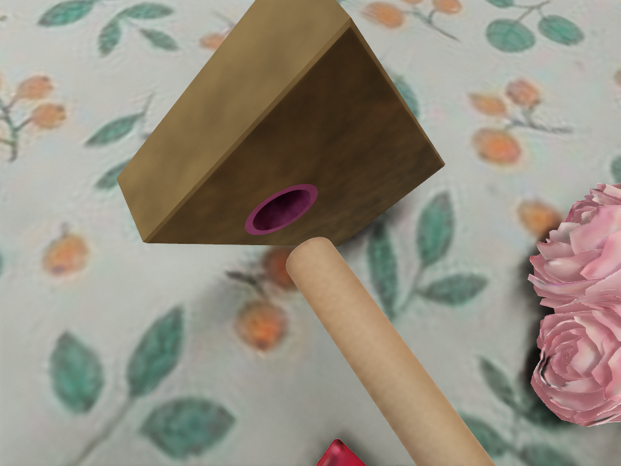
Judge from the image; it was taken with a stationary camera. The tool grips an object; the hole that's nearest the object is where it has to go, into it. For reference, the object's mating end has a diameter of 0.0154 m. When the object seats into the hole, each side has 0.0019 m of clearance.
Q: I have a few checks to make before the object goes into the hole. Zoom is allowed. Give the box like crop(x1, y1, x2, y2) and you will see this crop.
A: crop(90, 90, 430, 430)
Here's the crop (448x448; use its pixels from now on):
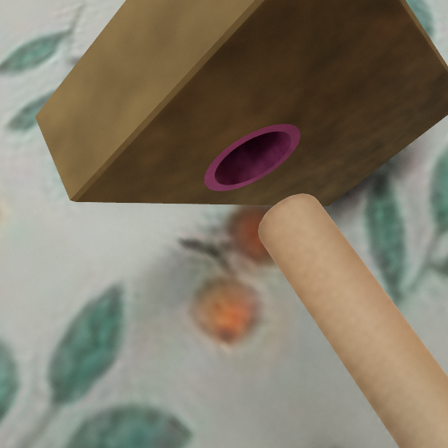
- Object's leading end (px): (278, 205)
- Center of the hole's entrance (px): (253, 159)
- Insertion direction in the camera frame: [-0.50, -0.81, 0.32]
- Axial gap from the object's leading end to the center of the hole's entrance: 10.9 mm
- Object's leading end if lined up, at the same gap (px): (277, 199)
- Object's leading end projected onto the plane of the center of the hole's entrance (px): (255, 166)

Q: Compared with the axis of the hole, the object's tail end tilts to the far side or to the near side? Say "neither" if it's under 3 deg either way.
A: neither

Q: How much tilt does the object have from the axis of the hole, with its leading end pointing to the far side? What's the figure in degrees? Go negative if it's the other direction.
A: -1.3

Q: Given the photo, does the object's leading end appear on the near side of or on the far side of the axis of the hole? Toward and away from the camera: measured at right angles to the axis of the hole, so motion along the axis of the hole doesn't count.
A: Far side

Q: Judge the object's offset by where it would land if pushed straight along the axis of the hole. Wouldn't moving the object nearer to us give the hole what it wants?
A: Yes

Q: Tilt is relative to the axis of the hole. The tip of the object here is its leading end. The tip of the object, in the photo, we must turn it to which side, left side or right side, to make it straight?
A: right

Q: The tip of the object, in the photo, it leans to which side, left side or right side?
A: left
